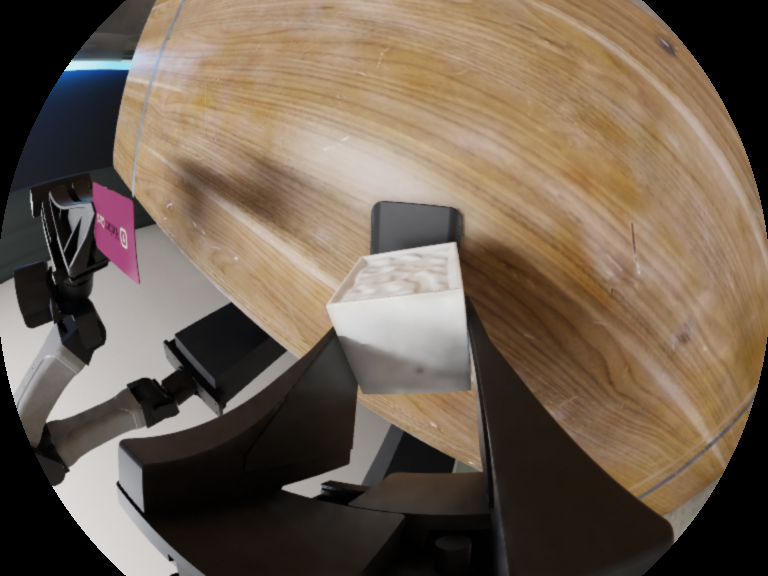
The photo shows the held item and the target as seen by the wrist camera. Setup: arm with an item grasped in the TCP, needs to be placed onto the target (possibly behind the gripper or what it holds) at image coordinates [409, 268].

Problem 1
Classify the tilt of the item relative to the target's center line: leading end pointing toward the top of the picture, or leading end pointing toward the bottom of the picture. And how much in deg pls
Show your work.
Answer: Leading end at (416, 291)
50 mm back along its center line: (404, 349)
If it were straight, that would be at (386, 336)
The difference has a component of 11.0 px toward the bottom of the picture
At about 1.97 px/mm, that's 11.0 / 1.97 = 5.6 mm
Its rear end leans asin(5.6 / 50) = 6° that way, so its leading end points toward the top of the picture
So: 6° up

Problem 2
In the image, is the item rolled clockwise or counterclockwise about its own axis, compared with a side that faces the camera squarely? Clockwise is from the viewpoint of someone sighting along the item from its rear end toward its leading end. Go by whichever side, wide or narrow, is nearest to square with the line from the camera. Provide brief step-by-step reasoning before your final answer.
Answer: Across its leading end, its midline runs from (372, 297) to (462, 286)
Square to the camera, that would run from (371, 283) to (461, 300)
So it's rolled about 20° counterclockwise
So: Counterclockwise

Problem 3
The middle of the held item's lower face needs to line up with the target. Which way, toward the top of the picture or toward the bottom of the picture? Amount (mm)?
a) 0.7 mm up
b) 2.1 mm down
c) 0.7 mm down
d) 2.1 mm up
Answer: d

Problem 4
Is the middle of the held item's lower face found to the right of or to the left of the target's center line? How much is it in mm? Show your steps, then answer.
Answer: Leading end at (416, 291), target at (409, 268)
Gap along the axis ≈ 34.2 mm
Pushed straight on, it lands at (428, 273)
Its miss has a component of 18.8 px right
Scale that way ≈ 1.4 px/mm
Offset = 18.8 / 1.4 = 13.4 mm
So: 13.4 mm right

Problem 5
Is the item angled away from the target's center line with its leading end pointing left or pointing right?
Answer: Left

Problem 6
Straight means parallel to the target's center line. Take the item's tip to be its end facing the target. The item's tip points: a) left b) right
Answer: a

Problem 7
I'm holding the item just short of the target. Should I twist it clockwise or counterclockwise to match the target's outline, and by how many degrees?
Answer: Clockwise, 15 degrees.

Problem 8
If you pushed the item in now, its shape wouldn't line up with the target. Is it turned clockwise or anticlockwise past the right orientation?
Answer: It's turned anticlockwise past it.

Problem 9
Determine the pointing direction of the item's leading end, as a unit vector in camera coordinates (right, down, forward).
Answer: [0.20, -0.47, 0.86]

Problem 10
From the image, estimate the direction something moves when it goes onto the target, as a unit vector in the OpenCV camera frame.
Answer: [0.35, -0.35, 0.87]
